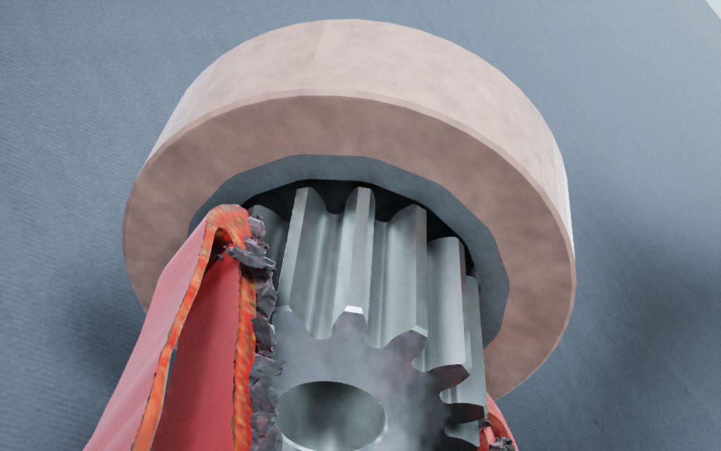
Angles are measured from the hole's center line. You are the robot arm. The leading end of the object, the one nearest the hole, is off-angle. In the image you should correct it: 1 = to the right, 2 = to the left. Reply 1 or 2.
1

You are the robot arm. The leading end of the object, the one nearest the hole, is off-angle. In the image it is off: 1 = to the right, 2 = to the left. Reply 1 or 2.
2

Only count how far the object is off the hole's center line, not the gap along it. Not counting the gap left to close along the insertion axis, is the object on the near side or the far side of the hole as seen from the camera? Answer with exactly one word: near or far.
near

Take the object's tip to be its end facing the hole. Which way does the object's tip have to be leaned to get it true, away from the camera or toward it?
Toward
